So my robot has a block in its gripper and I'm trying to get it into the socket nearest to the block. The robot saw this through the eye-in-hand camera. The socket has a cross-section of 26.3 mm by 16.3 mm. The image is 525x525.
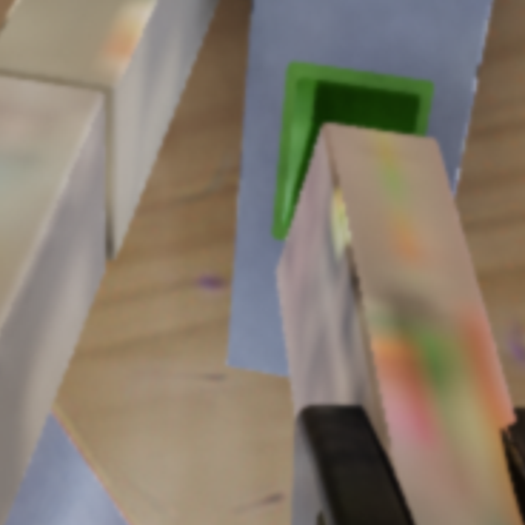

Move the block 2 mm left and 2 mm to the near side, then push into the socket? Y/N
No. That move goes the wrong way. Tilt the block's rear end 14.1 deg left and 4.6 deg to the far side, pivoting on its leading end. Turn it 9.6 deg counterclockwise, as seen from its rear end. Move the block 2 mm left and 2 mm to the far side. Then slide it straight in.
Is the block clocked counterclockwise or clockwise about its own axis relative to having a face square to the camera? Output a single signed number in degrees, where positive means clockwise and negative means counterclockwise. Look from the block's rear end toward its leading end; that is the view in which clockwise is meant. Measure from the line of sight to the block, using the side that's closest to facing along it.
+23.8
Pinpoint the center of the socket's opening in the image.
[348, 164]
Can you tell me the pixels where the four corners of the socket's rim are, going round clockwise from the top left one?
[297, 76], [421, 94], [396, 246], [282, 227]
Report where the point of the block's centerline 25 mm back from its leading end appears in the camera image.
[376, 334]
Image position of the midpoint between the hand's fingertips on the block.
[414, 491]
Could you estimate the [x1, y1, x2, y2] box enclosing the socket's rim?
[282, 76, 421, 246]
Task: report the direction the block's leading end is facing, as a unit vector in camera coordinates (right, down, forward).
[0.00, -0.66, 0.75]
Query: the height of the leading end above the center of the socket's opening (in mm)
11
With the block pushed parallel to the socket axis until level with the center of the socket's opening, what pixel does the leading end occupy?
[366, 154]
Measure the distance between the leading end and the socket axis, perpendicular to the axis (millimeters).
3
